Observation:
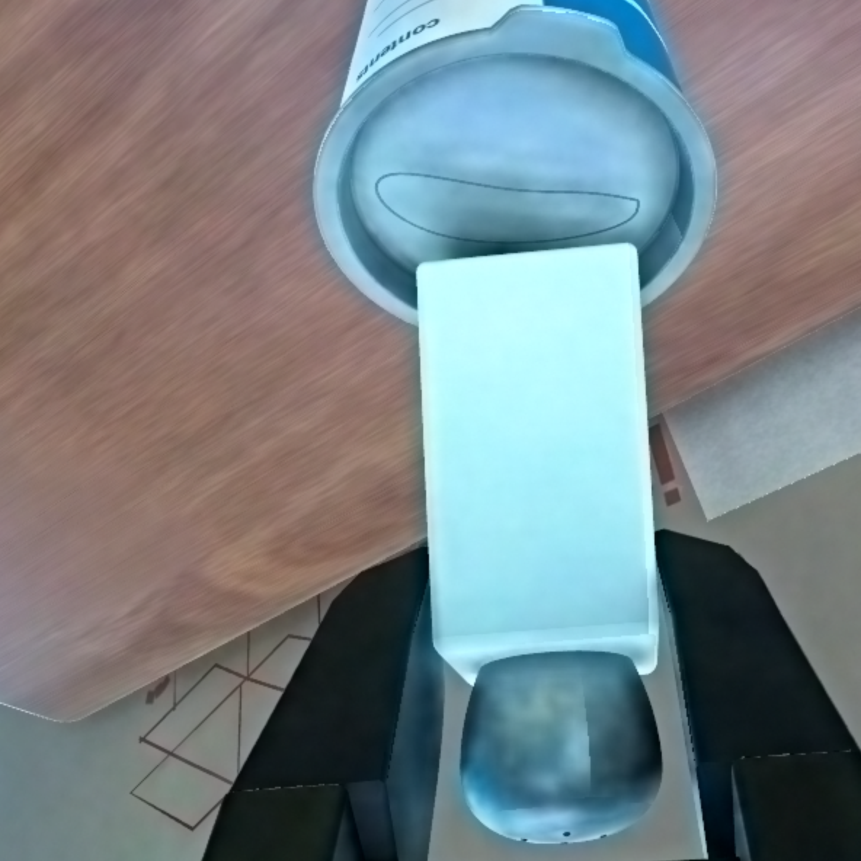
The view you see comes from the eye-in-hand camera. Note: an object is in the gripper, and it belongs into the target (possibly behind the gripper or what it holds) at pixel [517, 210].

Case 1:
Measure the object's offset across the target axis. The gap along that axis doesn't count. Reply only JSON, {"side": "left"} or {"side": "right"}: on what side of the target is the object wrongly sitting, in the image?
{"side": "right"}
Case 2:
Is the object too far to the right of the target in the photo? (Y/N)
Y
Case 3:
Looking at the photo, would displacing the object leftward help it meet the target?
Yes
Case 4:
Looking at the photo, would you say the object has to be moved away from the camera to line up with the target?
No
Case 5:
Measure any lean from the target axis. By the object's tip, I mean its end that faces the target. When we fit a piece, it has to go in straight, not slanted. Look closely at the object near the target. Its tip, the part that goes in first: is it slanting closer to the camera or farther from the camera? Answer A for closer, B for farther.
A
